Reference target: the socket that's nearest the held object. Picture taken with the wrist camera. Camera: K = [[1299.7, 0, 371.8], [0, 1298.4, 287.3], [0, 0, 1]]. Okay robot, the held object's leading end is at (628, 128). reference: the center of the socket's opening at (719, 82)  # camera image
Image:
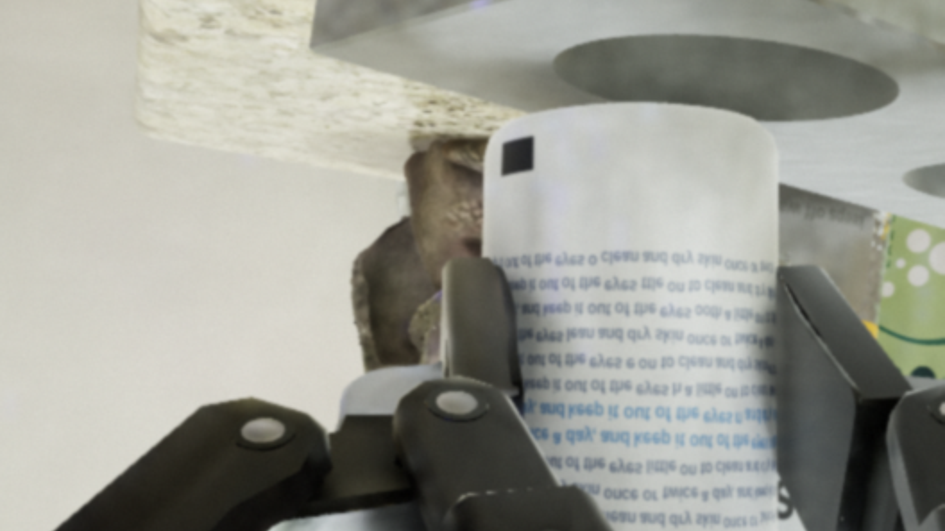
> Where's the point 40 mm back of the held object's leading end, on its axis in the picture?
(624, 433)
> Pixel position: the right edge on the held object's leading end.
(768, 126)
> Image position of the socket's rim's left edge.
(552, 67)
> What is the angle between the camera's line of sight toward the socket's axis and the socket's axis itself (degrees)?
76°
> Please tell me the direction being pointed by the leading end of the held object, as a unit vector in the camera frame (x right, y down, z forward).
[0.03, -1.00, 0.08]
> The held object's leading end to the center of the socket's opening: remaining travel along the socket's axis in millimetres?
4.2 mm
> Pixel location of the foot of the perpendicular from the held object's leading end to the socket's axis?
(715, 116)
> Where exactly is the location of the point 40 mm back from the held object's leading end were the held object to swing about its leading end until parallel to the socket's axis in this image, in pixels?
(588, 430)
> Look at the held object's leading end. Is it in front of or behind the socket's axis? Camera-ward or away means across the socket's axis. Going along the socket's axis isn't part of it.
Behind
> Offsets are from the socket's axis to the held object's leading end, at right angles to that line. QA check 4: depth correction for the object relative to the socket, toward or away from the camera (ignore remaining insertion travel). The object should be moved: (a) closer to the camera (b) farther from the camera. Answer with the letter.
a
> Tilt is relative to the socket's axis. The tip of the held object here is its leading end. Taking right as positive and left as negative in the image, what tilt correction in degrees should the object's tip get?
7°
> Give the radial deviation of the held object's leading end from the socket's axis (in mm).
16.1 mm
